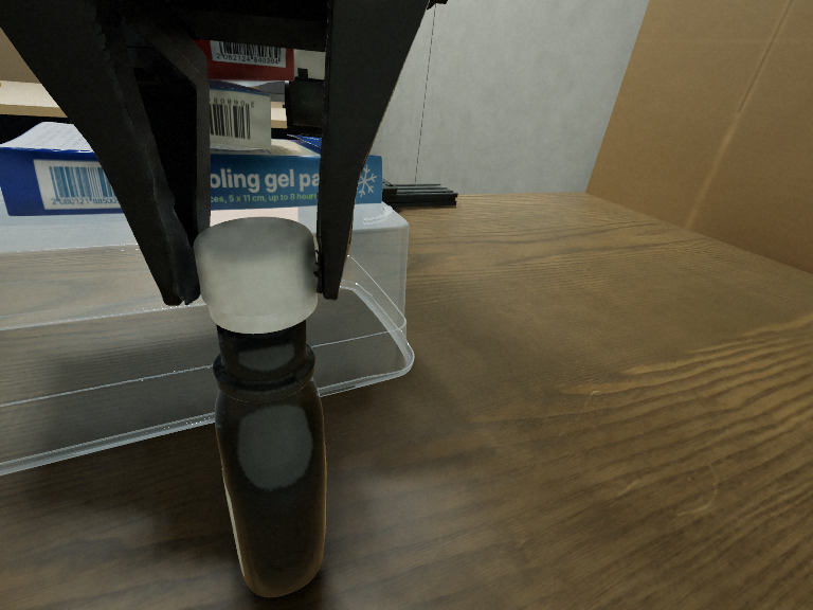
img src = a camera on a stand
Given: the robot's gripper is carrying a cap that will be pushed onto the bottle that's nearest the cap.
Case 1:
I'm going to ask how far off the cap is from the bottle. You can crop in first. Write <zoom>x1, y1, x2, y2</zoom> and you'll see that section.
<zoom>180, 190, 360, 370</zoom>
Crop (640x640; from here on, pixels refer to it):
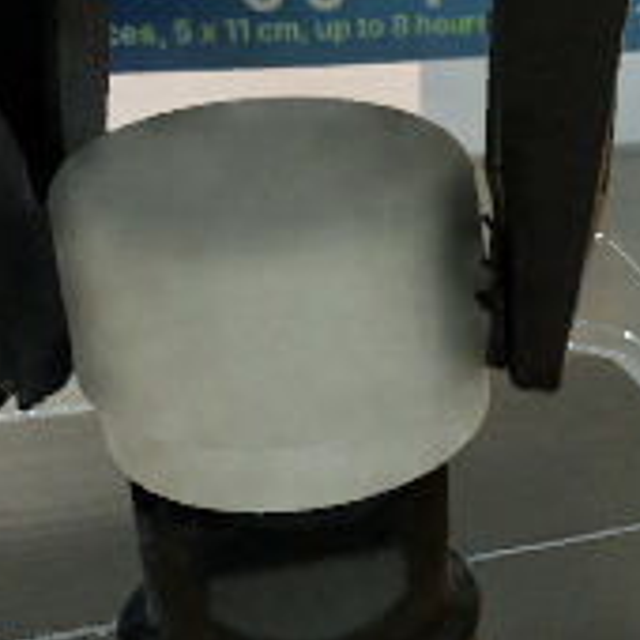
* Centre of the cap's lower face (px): (304, 409)
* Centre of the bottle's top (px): (293, 456)
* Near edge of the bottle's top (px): (299, 542)
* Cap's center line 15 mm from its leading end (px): (277, 237)
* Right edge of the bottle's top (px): (448, 443)
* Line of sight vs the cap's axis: 59°
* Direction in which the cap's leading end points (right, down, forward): [-0.05, 0.85, 0.52]
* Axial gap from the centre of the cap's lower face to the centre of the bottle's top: 4 mm
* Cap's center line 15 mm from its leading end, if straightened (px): (291, 235)
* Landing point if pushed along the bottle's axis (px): (307, 447)
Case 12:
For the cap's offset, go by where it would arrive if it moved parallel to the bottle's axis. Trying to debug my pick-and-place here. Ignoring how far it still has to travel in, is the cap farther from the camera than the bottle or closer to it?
Farther
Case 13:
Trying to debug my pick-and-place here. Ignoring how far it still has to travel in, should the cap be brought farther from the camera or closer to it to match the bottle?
Closer
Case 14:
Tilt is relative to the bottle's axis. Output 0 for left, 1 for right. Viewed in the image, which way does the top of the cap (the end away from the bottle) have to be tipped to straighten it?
1
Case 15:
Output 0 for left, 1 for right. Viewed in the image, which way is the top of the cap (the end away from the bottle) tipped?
0
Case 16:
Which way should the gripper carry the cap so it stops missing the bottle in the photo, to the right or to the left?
It should carry it to the left.
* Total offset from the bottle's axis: 2 mm
